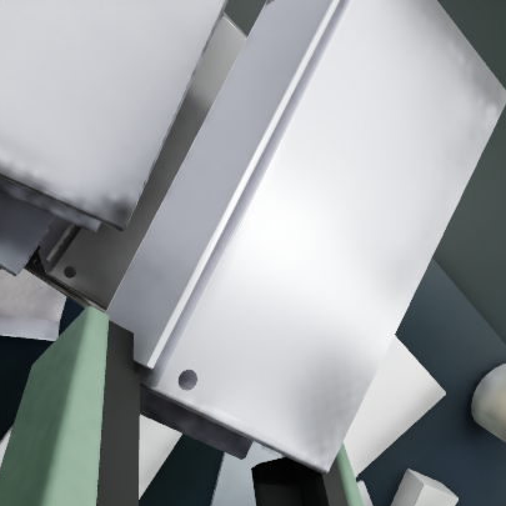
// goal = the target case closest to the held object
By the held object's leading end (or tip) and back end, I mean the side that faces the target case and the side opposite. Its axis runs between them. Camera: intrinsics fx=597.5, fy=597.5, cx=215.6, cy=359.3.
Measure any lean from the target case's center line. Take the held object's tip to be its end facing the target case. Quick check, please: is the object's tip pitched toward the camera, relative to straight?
Yes
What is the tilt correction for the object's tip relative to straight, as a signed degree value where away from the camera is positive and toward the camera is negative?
+4°
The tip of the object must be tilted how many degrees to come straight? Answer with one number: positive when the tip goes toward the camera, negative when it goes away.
-4°
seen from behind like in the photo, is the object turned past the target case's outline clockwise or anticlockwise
anticlockwise
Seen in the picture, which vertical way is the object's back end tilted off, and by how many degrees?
Up, 14°
